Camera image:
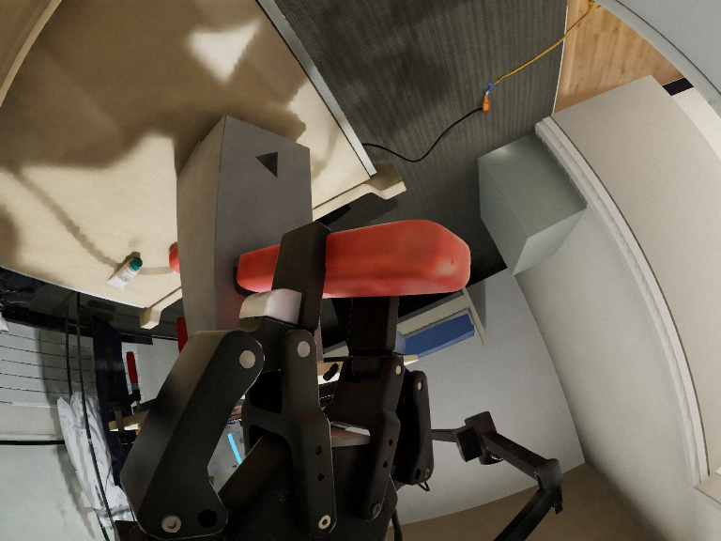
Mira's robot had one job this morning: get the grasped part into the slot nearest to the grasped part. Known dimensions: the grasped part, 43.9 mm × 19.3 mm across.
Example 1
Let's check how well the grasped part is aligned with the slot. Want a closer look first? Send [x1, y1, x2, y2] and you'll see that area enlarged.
[130, 10, 490, 370]
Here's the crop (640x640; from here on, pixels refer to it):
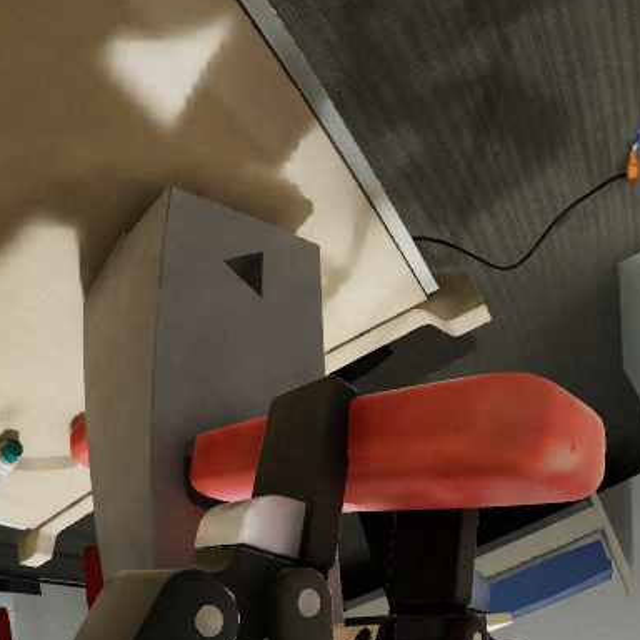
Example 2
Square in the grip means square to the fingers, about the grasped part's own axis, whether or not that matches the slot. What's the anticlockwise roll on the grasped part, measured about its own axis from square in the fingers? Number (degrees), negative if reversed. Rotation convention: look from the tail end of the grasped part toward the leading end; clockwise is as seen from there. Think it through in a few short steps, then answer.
Across its leading end, its midline runs from (250, 506) to (259, 443)
Square in the fingers, that would run from (247, 505) to (262, 445)
So it's rolled about 7° anticlockwise
So: 7
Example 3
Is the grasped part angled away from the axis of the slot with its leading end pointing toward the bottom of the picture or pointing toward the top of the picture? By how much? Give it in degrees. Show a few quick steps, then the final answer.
Leading end at (255, 474)
50 mm back along its center line: (366, 461)
If it were straight, that would be at (372, 438)
The difference has a component of 20.0 px toward the bottom of the picture
At about 4.22 px/mm, that's 20.0 / 4.22 = 4.7 mm
Its tail end leans asin(4.7 / 50) = 5° that way, so its leading end points toward the top of the picture
So: 5 degrees up
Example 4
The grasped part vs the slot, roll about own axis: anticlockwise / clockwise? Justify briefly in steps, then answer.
Across its leading end, its midline runs from (250, 506) to (259, 443)
Matched to the slot, that would run from (254, 506) to (255, 443)
So it's rolled about 8° clockwise
So: clockwise
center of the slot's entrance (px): (251, 475)
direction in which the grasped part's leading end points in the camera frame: [-0.73, 0.08, 0.68]
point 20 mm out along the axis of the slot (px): (291, 462)
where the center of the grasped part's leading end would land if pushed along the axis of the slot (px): (251, 476)
